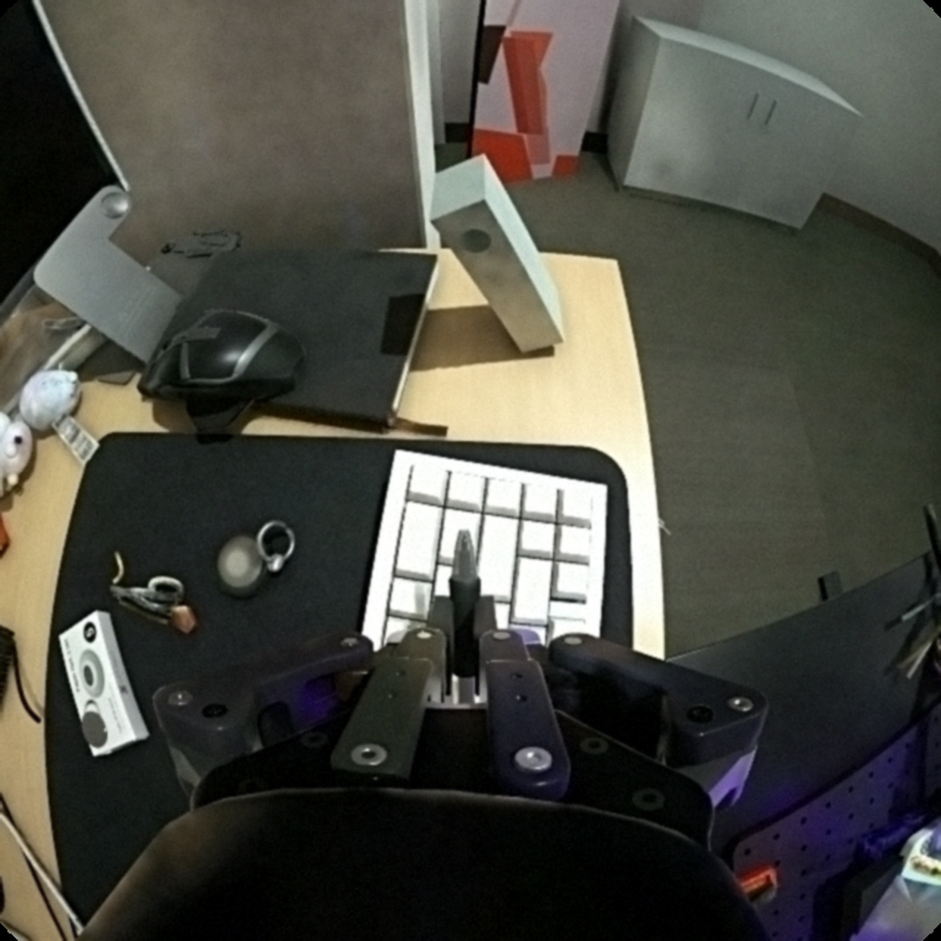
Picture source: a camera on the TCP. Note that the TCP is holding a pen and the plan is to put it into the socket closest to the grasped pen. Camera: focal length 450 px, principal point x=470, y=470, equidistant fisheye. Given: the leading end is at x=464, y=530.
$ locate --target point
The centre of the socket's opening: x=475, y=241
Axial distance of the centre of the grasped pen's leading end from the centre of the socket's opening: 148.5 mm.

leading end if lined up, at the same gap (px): x=471, y=530
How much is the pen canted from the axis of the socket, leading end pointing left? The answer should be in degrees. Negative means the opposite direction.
2
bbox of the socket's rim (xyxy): [459, 229, 491, 252]
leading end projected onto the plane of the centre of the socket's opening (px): x=470, y=241
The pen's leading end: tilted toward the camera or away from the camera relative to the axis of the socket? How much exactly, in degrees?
25° toward
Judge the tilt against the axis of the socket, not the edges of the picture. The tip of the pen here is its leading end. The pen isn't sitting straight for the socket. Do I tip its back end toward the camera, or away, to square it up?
Toward
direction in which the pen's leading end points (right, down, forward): [-0.01, -1.00, -0.05]
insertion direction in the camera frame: [0.01, -0.93, 0.38]
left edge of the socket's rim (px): x=459, y=241
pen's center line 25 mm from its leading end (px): x=465, y=598
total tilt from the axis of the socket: 25°
